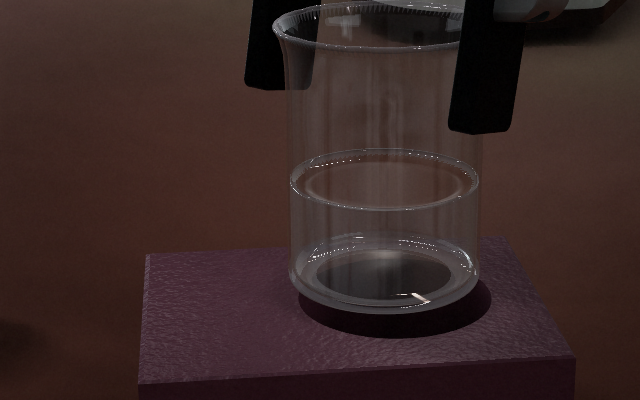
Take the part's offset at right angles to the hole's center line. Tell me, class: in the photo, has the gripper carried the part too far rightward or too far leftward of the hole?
It has carried it too far leftward.
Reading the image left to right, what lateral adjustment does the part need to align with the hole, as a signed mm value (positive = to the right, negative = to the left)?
+3.1 mm
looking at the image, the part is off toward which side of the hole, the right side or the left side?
the left side
